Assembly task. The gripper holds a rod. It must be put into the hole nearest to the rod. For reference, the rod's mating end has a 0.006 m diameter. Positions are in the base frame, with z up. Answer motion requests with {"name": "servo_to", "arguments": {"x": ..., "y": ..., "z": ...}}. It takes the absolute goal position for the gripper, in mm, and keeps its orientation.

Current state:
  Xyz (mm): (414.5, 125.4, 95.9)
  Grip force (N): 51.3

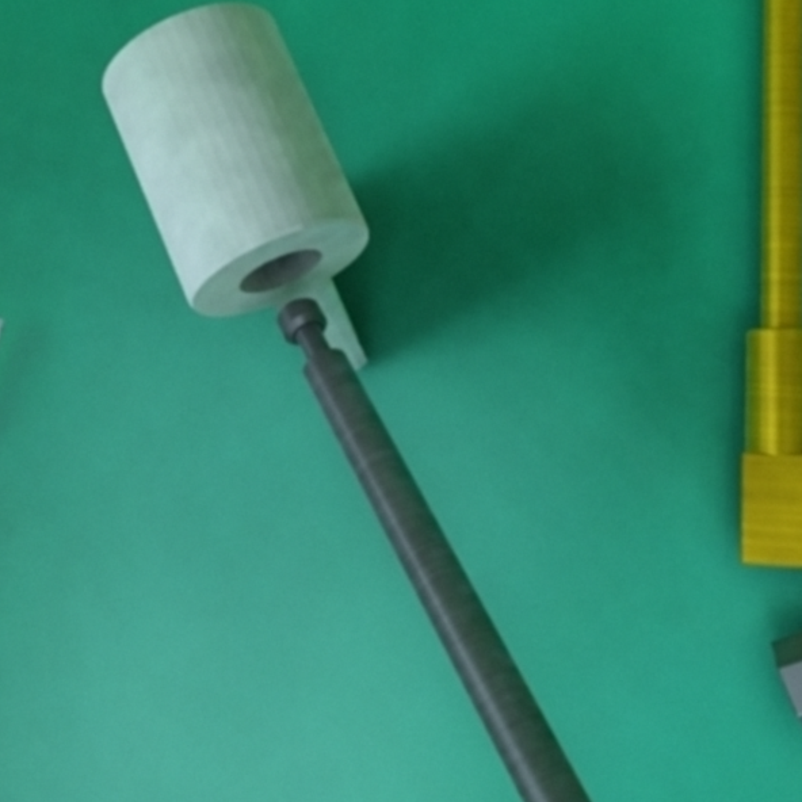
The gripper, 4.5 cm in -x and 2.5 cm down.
{"name": "servo_to", "arguments": {"x": 369.5, "y": 125.4, "z": 70.9}}
